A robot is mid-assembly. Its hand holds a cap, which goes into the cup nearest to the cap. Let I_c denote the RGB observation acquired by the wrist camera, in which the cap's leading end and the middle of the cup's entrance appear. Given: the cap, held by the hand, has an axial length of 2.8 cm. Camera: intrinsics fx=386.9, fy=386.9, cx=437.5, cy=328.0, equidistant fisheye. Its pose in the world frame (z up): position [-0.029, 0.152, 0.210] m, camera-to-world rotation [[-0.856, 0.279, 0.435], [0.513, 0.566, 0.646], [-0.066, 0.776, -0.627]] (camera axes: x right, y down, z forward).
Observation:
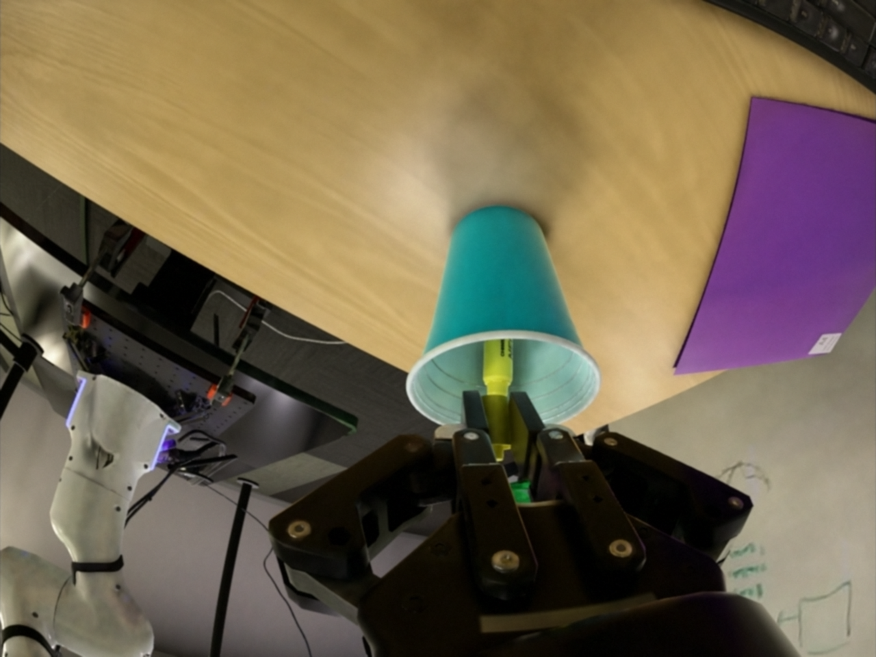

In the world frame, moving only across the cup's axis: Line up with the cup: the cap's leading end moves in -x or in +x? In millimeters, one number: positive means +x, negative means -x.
-1.0

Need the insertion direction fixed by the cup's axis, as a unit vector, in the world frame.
[0.00, 0.00, -1.00]

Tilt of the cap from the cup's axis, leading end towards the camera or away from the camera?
towards

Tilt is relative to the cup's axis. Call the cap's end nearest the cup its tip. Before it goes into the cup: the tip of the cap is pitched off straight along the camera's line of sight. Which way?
Toward the lens

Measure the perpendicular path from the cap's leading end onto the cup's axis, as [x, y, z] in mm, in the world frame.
[-1.0, 13.1, 0.0]

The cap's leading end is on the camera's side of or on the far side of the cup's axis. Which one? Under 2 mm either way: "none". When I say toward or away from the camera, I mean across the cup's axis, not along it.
camera's side

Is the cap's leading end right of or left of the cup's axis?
left

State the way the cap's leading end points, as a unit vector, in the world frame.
[-0.08, -0.22, -0.97]

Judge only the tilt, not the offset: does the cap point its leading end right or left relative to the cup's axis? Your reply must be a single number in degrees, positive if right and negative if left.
-1

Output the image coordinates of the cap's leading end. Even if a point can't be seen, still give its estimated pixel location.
(491, 398)

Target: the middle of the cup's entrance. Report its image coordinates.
(504, 396)

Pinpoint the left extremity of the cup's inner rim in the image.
(412, 398)

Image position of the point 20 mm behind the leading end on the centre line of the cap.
(492, 442)

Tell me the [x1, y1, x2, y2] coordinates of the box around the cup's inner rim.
[412, 339, 596, 433]

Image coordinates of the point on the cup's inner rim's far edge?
(504, 434)

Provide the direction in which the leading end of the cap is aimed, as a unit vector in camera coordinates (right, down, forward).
[0.02, -0.90, 0.43]

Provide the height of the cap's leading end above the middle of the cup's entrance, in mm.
7.4 mm

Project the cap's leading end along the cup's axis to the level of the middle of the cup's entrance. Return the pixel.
(491, 384)
